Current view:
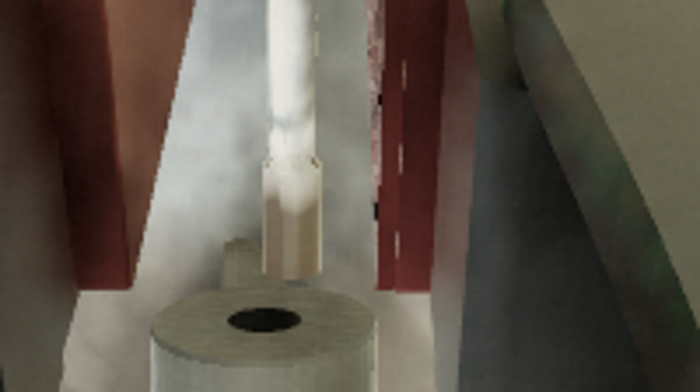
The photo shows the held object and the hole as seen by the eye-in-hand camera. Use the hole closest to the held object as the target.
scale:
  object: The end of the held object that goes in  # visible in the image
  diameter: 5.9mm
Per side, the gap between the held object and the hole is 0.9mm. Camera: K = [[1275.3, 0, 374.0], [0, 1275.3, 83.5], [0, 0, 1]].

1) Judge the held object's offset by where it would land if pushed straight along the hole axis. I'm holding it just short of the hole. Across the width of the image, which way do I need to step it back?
To the left.
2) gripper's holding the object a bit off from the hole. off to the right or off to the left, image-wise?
to the right
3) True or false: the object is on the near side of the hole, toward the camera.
True
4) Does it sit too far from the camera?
No.
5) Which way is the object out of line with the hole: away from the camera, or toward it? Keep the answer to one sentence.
It is out of line toward the camera.
